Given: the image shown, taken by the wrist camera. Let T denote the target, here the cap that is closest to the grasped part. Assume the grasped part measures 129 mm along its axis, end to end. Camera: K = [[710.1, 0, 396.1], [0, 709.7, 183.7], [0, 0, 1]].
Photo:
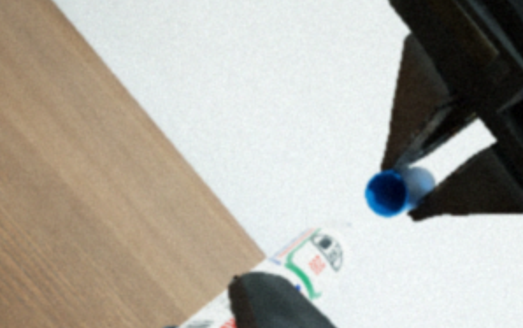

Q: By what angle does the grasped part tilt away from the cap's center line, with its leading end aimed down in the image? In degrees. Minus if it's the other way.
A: -8
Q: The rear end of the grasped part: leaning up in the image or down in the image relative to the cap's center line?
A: Down
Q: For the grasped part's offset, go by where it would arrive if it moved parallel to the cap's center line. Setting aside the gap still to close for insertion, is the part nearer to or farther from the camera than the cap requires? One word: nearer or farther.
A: farther
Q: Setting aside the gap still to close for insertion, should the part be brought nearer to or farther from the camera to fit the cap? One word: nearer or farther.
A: nearer
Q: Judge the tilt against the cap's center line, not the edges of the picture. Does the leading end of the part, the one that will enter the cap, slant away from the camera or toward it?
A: away
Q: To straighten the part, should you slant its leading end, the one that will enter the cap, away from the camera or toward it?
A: toward
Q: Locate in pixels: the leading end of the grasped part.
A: (348, 226)
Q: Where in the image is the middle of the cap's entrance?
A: (386, 194)
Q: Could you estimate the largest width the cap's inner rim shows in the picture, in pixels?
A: 41 px
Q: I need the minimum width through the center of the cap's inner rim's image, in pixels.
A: 39 px
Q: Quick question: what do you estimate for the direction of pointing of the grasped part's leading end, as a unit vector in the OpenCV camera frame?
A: [0.18, -0.19, 0.97]
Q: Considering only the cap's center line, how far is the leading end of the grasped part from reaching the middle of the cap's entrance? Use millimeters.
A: 25.7 mm
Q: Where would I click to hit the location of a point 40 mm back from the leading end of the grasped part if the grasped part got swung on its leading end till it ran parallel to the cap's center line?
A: (287, 248)
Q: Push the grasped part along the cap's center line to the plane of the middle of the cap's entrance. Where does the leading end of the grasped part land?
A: (377, 216)
